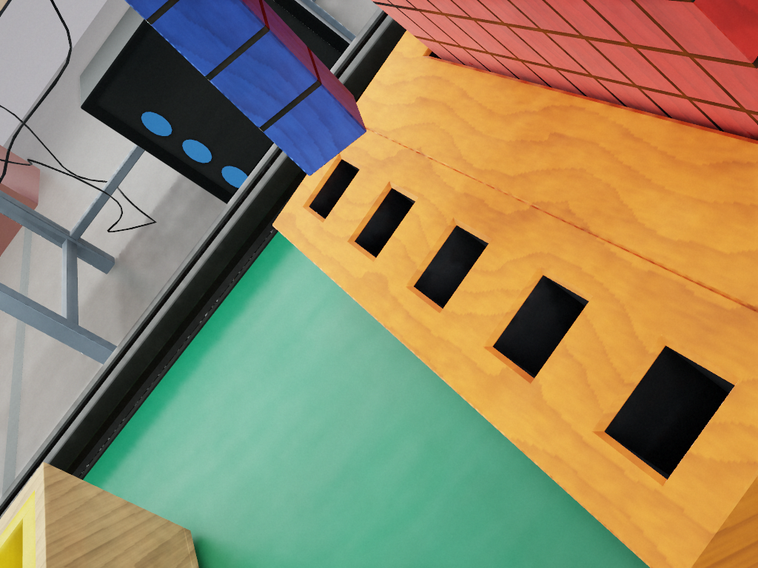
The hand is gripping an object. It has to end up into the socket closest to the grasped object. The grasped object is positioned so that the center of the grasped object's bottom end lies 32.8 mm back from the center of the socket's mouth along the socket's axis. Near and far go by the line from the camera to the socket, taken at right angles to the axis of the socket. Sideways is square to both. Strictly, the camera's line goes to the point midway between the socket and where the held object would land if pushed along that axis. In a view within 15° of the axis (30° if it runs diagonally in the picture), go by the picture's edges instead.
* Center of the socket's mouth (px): [447, 263]
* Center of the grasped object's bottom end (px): [332, 135]
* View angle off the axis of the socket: 60 deg
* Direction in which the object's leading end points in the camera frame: [0.60, 0.54, 0.59]
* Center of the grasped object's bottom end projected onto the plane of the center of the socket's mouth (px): [453, 224]
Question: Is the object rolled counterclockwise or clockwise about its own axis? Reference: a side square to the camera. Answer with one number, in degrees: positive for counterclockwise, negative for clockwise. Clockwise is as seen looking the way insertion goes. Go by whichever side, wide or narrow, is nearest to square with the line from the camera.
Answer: -14
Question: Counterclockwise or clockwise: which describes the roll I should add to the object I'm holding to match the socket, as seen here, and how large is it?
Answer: Counterclockwise, 21°.
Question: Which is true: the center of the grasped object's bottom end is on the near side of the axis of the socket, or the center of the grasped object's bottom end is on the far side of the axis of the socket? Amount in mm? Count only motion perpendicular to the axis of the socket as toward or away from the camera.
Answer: 7.4 mm to the far side
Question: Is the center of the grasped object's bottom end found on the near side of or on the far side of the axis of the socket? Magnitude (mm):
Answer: 7.4 mm to the far side
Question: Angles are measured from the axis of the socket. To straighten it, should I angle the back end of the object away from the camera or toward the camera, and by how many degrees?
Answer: Away from the camera, 8 degrees
